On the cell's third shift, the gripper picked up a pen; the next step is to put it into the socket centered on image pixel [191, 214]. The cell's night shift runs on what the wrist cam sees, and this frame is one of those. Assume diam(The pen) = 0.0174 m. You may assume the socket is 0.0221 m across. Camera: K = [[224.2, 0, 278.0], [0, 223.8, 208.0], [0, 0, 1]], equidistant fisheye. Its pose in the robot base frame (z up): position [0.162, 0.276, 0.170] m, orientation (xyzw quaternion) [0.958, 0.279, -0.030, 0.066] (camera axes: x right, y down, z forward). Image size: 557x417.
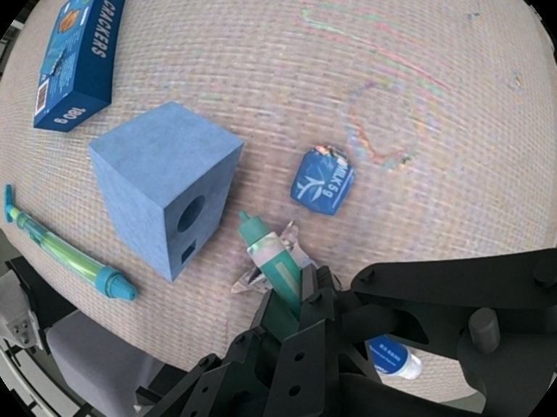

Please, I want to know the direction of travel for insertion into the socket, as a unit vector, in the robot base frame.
[-1.00, 0.00, 0.00]
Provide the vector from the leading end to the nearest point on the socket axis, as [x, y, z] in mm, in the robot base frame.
[0.0, -11.1, 15.3]
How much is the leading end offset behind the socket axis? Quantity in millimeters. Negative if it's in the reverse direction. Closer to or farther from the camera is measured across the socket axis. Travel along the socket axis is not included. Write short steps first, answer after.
Leading end at (240, 211), socket at (191, 214)
Gap along the axis ≈ 18.0 mm
Pushed straight in, it lands at (213, 193)
Its miss has a component of 6.6 px away from the viewer
Scale that way ≈ 0.59 px/mm
Offset = 6.6 / 0.59 = 11.2 mm
=> 11.2
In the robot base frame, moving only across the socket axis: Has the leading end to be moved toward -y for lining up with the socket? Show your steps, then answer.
Move toward the bottom of the picture ≈ 15.2 mm, along [0.00, -0.95, 0.31]
Move away from the viewer ≈ -11.1 mm, along [0.00, -0.31, -0.95]
y: 15.2 × -0.95 + -11.1 × -0.31 = -11.0 mm
=> yes
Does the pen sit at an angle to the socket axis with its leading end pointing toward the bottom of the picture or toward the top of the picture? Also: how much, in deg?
up, 23 degrees
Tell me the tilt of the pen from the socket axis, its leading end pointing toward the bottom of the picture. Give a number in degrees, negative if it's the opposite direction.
-23
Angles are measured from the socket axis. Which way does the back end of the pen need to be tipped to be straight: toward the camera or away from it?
The back end needs to be tipped away from the camera.
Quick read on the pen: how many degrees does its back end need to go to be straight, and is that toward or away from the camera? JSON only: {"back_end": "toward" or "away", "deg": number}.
{"back_end": "away", "deg": 6}
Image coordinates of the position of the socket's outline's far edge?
(197, 216)
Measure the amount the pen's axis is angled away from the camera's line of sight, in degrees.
74 degrees
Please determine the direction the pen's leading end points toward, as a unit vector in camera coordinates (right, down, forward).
[-0.57, -0.80, 0.18]
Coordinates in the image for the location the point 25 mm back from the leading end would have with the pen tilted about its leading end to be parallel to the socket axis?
(280, 236)
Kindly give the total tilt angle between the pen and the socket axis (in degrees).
24 degrees
